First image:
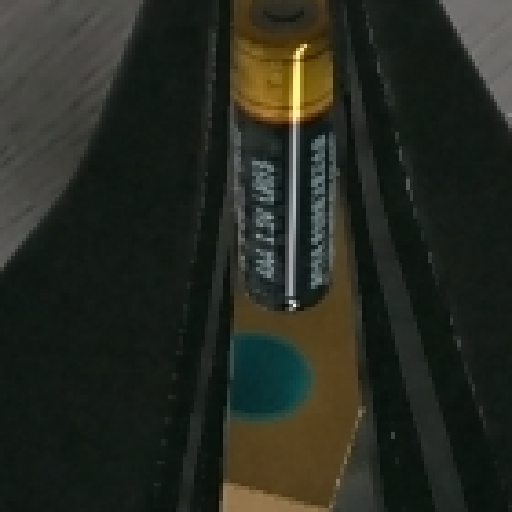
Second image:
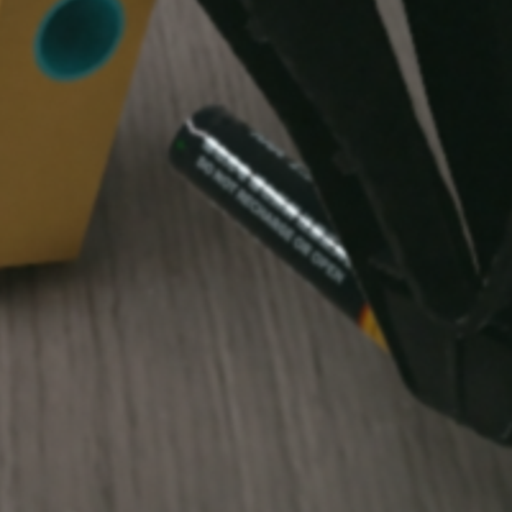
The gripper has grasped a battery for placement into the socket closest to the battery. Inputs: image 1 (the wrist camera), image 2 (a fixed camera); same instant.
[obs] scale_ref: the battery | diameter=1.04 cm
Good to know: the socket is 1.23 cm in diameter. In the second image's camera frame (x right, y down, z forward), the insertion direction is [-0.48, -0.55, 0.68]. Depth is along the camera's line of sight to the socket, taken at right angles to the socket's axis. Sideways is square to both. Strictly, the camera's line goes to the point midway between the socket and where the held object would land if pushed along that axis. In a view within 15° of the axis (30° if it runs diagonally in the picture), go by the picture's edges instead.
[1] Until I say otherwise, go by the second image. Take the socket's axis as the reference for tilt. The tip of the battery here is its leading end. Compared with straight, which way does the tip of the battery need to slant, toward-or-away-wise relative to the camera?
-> Away from the camera
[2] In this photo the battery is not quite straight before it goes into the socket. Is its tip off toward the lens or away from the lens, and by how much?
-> Toward the lens, 12°
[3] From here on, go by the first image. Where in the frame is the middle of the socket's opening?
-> x=255, y=375
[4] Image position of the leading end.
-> x=286, y=282
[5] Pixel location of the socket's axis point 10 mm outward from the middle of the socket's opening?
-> x=268, y=344
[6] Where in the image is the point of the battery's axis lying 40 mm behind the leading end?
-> x=284, y=38
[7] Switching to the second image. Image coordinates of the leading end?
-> x=195, y=135
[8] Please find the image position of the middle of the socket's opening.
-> x=79, y=35
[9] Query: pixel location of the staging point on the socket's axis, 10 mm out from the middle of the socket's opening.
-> x=117, y=70
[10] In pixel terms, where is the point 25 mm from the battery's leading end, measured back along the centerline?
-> x=340, y=253
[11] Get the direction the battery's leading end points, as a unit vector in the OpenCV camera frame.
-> [-0.62, -0.58, 0.52]
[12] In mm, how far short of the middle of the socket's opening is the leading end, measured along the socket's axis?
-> 28 mm
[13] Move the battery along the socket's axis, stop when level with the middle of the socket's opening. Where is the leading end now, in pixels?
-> x=85, y=32
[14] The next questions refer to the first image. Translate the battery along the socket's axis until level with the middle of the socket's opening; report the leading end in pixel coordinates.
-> x=249, y=376
